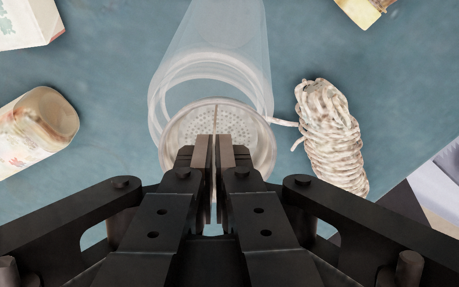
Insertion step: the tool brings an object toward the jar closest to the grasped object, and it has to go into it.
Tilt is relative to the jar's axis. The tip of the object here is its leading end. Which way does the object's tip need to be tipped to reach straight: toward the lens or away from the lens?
Toward the lens, by 7.8°.
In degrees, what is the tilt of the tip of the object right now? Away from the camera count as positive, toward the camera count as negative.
+7.8°
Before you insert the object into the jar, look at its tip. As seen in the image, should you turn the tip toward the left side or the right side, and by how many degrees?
The right side, 3.6 degrees
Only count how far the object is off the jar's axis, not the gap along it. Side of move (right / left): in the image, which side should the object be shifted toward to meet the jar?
Left
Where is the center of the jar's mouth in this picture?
[206, 128]
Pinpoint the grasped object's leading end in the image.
[217, 139]
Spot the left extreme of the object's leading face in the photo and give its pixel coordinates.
[171, 133]
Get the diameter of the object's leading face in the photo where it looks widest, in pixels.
91
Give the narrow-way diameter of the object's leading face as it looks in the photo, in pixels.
81
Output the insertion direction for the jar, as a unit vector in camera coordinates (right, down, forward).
[0.05, -0.58, 0.81]
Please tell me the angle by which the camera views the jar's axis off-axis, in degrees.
33.8
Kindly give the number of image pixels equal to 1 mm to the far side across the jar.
1.7
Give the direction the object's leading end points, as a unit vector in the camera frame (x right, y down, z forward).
[-0.03, -0.47, 0.88]
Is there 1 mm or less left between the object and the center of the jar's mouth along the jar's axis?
no
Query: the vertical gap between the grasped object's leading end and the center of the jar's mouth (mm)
8.4
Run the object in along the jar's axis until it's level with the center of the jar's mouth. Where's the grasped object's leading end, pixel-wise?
[219, 129]
